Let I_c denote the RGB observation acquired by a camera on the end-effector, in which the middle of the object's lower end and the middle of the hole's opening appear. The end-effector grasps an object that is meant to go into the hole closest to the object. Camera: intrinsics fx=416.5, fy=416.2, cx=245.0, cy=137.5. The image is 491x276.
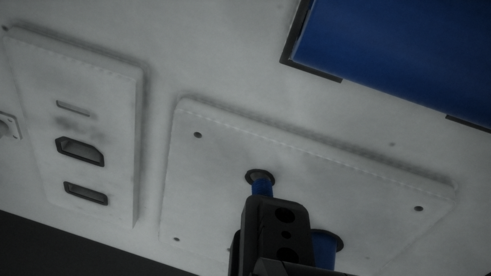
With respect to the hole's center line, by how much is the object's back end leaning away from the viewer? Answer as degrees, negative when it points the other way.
-13.2

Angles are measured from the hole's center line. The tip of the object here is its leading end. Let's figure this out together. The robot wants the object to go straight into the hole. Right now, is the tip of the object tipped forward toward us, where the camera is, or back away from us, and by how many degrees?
Back away from us, 13.2 degrees.

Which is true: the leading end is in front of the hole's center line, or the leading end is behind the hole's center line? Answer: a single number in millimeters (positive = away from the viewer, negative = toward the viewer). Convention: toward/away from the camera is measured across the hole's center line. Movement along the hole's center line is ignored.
-2.7

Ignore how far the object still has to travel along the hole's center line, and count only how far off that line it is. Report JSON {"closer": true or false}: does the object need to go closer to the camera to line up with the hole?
{"closer": false}

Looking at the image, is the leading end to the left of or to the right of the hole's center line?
Right

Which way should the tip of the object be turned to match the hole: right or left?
Right

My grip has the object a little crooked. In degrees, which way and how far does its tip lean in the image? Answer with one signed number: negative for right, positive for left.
13.5°
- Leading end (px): (261, 185)
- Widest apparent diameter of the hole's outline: 21 px
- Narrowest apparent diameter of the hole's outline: 13 px
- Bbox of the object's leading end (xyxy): [251, 177, 271, 192]
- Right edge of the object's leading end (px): (271, 186)
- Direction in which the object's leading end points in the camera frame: [-0.03, -0.59, 0.81]
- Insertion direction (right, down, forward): [0.23, -0.71, 0.66]
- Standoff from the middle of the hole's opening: 4.8 mm
